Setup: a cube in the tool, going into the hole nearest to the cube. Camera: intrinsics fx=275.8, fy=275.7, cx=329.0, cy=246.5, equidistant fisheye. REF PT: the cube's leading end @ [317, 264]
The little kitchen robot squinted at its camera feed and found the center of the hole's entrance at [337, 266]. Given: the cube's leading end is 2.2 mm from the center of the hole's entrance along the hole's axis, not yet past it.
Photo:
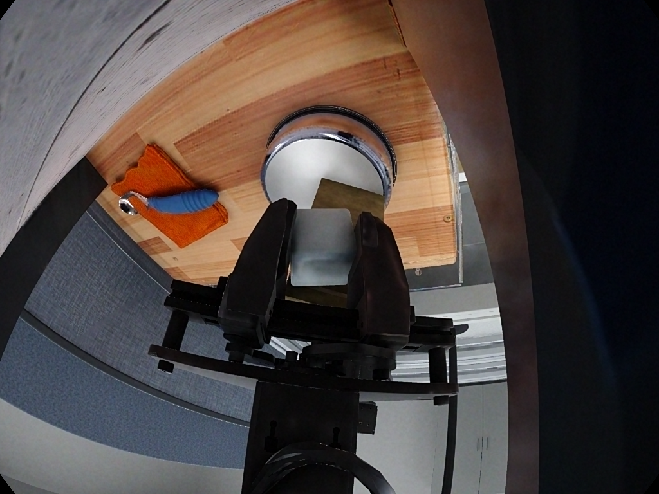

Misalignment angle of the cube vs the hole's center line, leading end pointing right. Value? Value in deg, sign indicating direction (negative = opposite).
5

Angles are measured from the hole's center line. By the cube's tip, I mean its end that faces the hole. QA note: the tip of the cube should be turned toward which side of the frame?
Left

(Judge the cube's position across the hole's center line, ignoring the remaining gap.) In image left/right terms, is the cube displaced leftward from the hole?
Yes

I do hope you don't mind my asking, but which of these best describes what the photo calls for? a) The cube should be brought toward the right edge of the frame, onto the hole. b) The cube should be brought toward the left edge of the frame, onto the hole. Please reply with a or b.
a

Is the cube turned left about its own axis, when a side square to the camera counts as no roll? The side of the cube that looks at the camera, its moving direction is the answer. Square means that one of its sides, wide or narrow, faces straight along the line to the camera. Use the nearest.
No

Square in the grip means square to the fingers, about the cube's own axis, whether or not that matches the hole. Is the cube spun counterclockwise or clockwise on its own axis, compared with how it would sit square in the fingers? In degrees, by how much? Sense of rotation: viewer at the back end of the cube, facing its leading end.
Counterclockwise, 11°

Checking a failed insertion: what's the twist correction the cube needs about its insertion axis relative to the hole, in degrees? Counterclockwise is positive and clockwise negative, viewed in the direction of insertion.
-17°

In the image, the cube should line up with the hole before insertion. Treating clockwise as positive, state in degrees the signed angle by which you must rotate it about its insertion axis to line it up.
+17°

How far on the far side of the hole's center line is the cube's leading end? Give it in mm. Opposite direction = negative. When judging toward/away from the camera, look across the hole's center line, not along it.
-4.6
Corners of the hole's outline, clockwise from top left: [314, 237], [368, 253], [362, 298], [302, 282]
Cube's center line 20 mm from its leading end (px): [321, 236]
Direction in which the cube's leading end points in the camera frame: [-0.13, 0.60, 0.79]
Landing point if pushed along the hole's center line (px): [316, 266]
